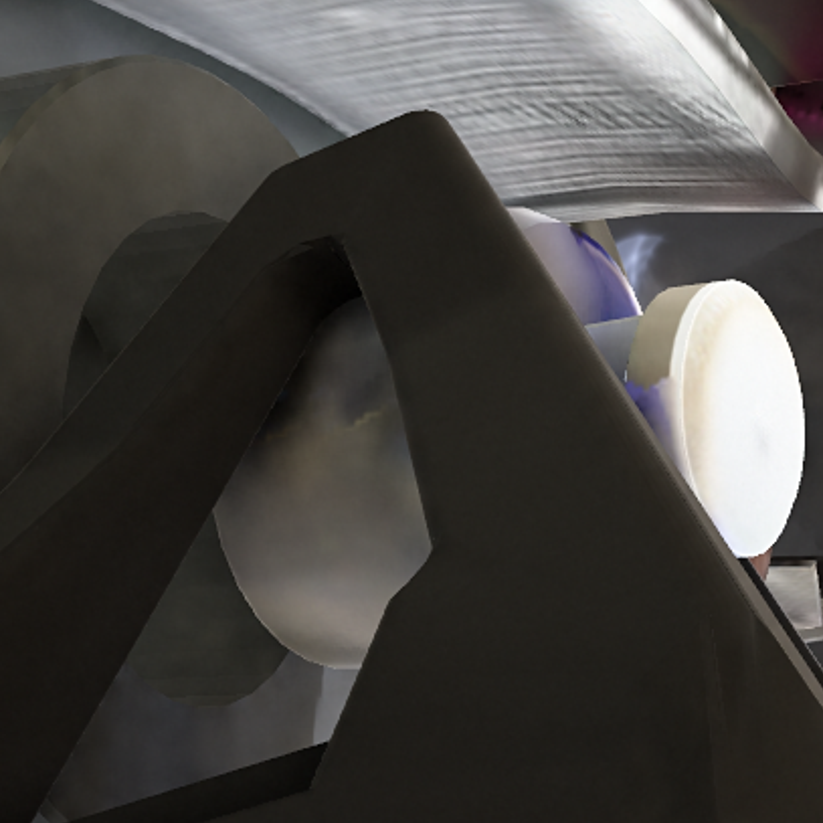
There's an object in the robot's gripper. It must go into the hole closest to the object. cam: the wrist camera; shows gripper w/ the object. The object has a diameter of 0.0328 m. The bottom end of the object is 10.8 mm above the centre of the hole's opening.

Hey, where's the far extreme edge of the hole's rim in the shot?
(331, 443)
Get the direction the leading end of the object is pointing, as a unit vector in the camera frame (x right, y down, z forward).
[-0.87, 0.11, 0.48]
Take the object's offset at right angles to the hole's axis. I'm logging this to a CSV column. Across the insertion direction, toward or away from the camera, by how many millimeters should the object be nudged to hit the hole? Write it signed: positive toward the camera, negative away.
2
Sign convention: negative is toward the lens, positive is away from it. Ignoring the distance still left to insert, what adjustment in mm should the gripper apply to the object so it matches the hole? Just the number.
-2
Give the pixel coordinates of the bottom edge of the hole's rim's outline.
(230, 704)
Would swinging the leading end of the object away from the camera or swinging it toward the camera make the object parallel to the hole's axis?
toward
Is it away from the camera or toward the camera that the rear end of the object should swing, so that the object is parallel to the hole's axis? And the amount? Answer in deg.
10° away
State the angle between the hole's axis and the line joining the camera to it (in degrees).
58
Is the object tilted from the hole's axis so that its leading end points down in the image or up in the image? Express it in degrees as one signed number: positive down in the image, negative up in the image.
-1
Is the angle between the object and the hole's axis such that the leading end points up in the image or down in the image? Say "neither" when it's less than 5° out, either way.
neither
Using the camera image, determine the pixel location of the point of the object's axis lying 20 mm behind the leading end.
(578, 434)
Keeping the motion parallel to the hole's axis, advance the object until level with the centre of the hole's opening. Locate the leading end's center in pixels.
(228, 459)
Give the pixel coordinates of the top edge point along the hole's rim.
(196, 210)
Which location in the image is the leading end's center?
(352, 448)
